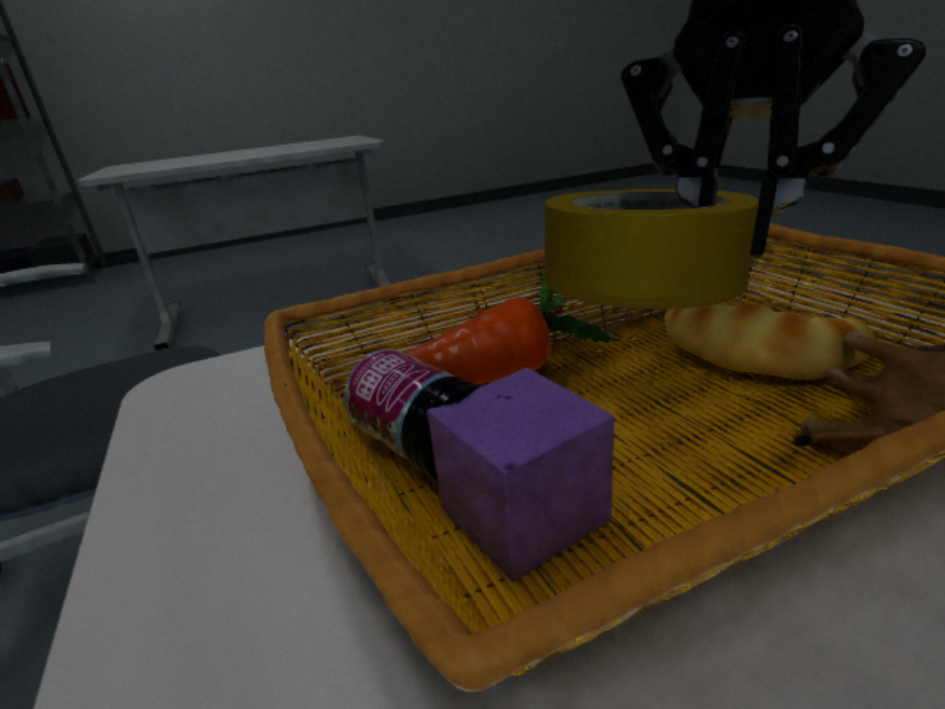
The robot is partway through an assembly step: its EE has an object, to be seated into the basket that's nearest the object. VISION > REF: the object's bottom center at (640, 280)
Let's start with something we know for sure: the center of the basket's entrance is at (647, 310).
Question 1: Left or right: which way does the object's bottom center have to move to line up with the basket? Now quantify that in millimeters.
4.7 mm right
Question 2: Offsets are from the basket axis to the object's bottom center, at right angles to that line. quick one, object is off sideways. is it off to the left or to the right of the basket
to the left
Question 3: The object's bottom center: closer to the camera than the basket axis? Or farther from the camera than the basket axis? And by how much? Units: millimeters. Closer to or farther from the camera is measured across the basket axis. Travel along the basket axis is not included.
18.7 mm farther
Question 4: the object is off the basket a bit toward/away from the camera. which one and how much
away, 18.7 mm
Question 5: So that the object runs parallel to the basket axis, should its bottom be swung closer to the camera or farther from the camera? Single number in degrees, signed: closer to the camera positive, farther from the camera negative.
-5
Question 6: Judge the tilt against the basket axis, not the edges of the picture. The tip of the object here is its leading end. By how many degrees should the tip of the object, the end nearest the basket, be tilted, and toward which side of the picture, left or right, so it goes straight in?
2° to the right
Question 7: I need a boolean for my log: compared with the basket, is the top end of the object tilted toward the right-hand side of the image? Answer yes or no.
yes
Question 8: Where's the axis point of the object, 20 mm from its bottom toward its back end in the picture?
(643, 245)
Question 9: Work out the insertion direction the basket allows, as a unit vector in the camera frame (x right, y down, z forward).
[0.09, 0.89, 0.44]
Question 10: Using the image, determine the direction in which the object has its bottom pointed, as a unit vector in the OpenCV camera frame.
[0.04, 0.92, 0.38]
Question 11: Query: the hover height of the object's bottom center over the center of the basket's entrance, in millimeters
11.3
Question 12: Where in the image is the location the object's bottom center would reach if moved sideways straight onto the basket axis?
(649, 291)
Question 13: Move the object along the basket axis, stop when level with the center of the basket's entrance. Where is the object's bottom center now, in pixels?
(640, 298)
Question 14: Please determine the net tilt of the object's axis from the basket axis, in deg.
5
